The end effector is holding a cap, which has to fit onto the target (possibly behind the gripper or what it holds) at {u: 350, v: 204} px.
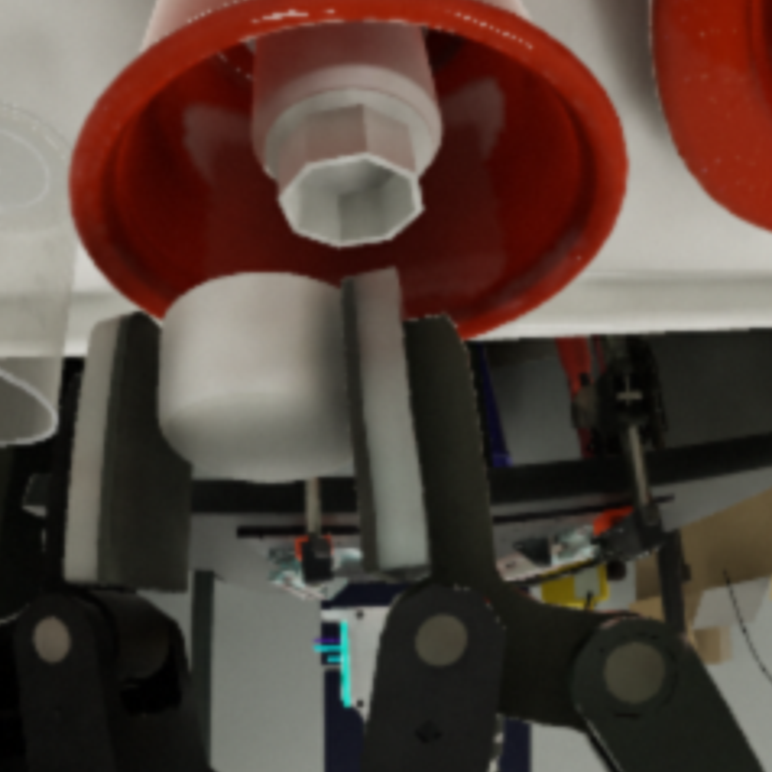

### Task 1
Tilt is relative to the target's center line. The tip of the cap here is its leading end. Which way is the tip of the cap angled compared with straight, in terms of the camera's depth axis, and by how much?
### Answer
Away from the camera, 8°

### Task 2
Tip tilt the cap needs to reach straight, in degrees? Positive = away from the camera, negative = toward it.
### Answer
-8°

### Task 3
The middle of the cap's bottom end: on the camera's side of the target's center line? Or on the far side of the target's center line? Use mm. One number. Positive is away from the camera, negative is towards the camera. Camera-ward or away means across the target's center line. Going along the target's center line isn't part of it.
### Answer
-4

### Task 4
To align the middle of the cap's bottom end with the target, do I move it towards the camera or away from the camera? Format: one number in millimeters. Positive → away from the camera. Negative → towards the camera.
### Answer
+4

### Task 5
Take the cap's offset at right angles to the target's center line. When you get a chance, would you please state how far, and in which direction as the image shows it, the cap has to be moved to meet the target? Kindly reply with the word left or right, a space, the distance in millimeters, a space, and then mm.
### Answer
right 14 mm

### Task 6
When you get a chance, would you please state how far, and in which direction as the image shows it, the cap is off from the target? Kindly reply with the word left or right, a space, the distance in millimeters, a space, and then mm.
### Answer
left 14 mm
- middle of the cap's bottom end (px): (269, 344)
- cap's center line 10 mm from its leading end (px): (267, 403)
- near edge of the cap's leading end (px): (260, 272)
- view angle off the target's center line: 50 degrees
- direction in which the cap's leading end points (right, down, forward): [0.01, -0.79, 0.61]
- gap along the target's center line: 29 mm
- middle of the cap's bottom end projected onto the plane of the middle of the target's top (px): (272, 192)
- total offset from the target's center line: 14 mm
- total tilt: 8 degrees
